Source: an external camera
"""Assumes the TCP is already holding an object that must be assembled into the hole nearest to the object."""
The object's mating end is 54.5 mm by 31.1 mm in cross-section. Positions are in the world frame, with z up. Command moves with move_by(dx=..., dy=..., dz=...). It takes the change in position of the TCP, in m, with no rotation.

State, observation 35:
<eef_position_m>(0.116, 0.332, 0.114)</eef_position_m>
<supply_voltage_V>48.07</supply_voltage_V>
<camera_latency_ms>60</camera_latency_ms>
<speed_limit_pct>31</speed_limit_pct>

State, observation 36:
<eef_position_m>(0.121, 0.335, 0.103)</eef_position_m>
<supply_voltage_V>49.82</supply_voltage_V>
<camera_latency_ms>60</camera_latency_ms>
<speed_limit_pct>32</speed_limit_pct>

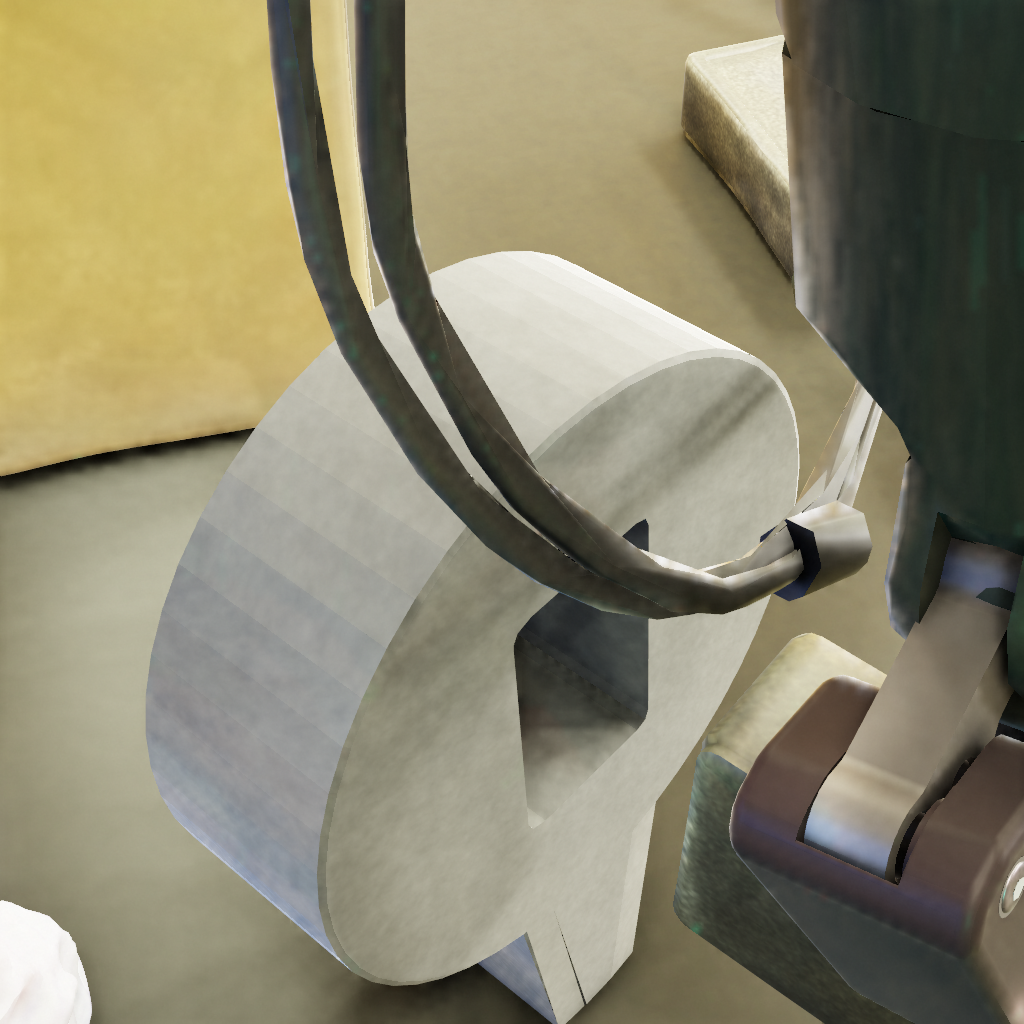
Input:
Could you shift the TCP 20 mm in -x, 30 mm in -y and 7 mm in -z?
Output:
move_by(dx=-0.020, dy=-0.030, dz=-0.007)
